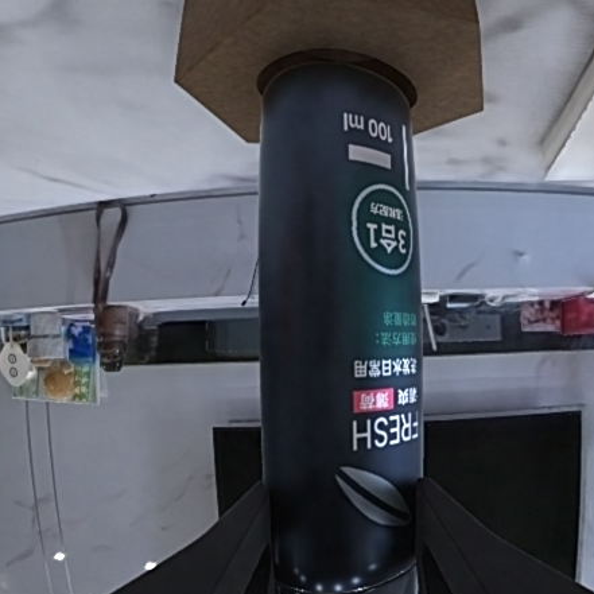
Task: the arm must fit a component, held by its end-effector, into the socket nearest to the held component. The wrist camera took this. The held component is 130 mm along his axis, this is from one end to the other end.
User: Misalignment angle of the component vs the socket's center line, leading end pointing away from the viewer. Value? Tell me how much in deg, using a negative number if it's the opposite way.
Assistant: -1
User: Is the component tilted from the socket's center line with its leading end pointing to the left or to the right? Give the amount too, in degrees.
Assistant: Right, 1 degree
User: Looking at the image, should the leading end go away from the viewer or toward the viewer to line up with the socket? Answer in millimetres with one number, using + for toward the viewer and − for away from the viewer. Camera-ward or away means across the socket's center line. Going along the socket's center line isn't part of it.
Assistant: -4
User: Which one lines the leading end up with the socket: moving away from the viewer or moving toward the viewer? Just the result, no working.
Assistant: Away
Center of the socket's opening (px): [339, 91]
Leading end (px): [338, 91]
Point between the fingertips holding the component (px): [345, 499]
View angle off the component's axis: 61 degrees
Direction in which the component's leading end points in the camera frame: [-0.02, -1.00, 0.01]
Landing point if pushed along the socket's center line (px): [338, 84]
